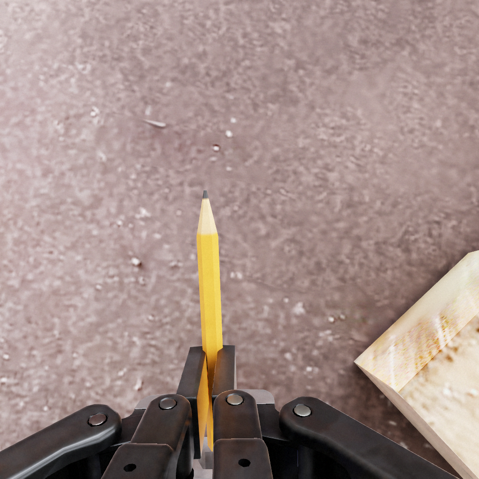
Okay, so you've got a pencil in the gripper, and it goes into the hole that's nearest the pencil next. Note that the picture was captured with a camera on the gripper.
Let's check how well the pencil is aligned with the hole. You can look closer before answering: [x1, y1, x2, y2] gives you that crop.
[170, 379, 270, 479]
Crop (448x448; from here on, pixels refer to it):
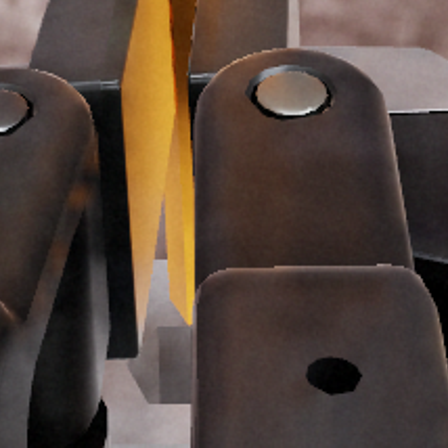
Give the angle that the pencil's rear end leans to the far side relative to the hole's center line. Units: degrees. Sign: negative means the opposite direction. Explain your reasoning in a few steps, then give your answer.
If it were straight, the pencil would be seen about 49° from end-on
It's seen about 50° from end-on
Its rear end leans 50 - 49 = 1° to the far side, so its leading end points to the near side
So: 1
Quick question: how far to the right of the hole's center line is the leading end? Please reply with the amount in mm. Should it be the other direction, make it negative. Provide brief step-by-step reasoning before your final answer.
Leading end at (212, 297), hole at (180, 364)
Gap along the axis ≈ 5.2 mm
Pushed straight in, it lands at (213, 345)
Its miss has a component of 33.3 px right
Scale that way ≈ 11.04 px/mm
Offset = 33.3 / 11.04 = 3.0 mm
So: 3.0
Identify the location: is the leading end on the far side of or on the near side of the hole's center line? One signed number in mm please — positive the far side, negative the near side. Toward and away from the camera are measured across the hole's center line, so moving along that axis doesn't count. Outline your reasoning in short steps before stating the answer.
Leading end at (212, 297), hole at (180, 364)
Gap along the axis ≈ 5.2 mm
Pushed straight in, it lands at (213, 345)
Its miss has a component of 16.5 px to the far side
Scale that way ≈ 8.49 px/mm
Offset = 16.5 / 8.49 = 1.9 mm
So: 1.9
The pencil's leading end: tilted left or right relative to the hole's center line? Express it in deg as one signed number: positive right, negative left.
1
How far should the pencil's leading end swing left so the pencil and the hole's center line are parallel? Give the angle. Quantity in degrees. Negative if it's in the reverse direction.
1
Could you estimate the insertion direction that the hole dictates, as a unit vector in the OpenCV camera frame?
[0.01, 0.97, 0.24]
